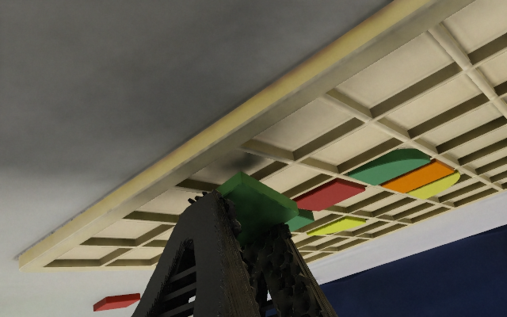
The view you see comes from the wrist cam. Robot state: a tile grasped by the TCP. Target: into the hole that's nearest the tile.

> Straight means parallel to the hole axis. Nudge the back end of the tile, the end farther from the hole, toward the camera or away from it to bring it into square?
Away from it
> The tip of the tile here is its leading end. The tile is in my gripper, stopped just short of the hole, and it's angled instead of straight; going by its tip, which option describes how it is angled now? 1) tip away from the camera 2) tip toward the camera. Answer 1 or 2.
1
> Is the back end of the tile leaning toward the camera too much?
Yes
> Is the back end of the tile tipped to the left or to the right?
left
